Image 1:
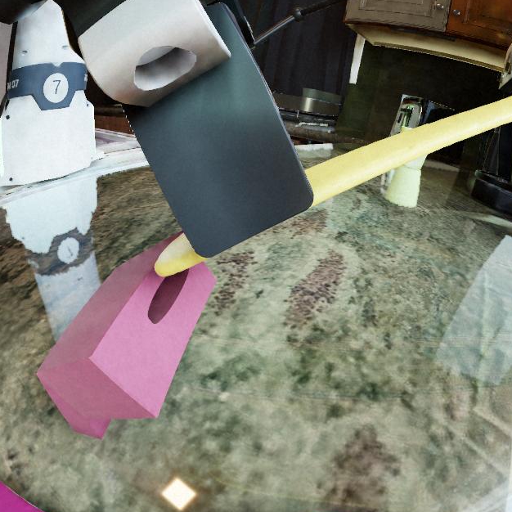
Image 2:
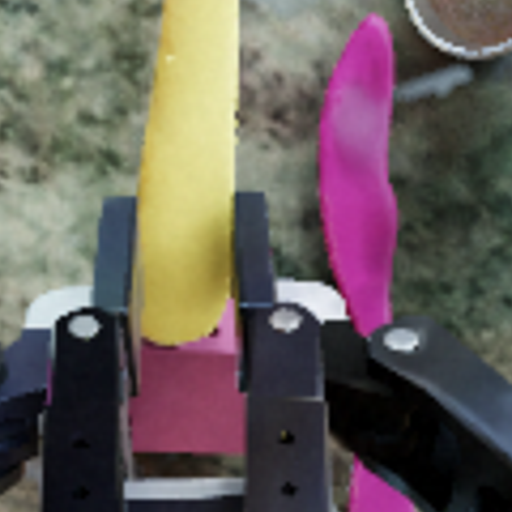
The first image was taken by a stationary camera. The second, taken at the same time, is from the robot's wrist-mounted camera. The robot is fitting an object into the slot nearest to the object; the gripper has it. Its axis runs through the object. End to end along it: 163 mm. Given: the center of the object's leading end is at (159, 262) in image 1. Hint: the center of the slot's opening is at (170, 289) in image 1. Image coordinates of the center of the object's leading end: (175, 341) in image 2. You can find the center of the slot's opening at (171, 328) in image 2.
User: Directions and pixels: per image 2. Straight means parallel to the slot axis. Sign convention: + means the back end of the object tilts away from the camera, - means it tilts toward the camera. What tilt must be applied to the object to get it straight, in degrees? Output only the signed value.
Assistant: +2

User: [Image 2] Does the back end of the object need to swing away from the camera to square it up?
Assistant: Yes

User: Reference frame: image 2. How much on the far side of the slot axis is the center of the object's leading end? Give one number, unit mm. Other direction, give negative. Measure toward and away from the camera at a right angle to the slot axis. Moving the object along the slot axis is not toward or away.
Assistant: -7.4

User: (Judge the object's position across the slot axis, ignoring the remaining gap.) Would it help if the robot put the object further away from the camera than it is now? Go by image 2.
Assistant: Yes

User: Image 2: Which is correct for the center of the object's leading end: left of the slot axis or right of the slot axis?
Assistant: right

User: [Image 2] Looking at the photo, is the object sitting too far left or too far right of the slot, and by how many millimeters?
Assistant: Too far right, 1.5 mm

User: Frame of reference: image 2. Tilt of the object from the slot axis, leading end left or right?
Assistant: right

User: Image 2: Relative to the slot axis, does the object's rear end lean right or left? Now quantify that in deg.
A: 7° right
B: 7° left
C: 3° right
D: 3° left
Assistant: B
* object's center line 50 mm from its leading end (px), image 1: (351, 166)
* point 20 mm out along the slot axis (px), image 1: (230, 264)
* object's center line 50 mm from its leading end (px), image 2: (182, 148)
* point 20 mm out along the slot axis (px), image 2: (185, 260)
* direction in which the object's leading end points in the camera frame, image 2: [-0.02, 0.71, 0.71]
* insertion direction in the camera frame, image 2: [-0.15, 0.71, 0.69]
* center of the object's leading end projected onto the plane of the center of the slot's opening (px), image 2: (173, 350)
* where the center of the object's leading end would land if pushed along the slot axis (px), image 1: (153, 265)
